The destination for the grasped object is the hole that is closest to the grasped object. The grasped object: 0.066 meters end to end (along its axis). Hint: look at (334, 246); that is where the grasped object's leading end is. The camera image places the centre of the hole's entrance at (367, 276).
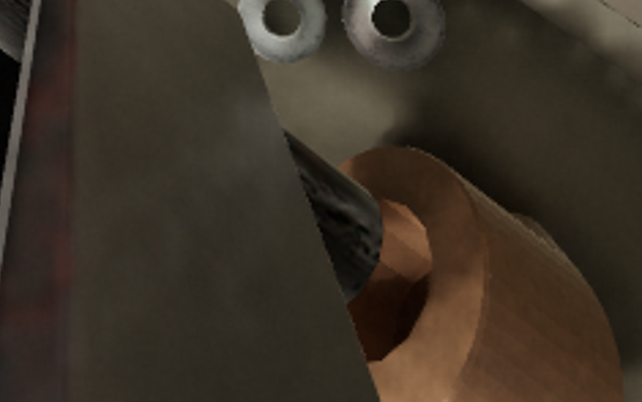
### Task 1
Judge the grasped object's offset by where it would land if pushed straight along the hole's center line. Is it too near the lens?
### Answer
Yes
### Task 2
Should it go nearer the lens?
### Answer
No
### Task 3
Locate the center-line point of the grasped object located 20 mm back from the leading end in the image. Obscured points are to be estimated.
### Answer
(193, 141)
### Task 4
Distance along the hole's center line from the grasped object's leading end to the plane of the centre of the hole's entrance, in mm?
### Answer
8 mm
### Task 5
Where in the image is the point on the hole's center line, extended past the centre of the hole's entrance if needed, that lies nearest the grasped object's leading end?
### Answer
(314, 237)
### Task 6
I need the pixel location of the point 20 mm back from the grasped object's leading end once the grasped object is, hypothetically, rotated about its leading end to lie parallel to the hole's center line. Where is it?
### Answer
(193, 142)
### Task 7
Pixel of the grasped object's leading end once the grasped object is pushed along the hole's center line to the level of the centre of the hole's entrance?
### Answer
(389, 286)
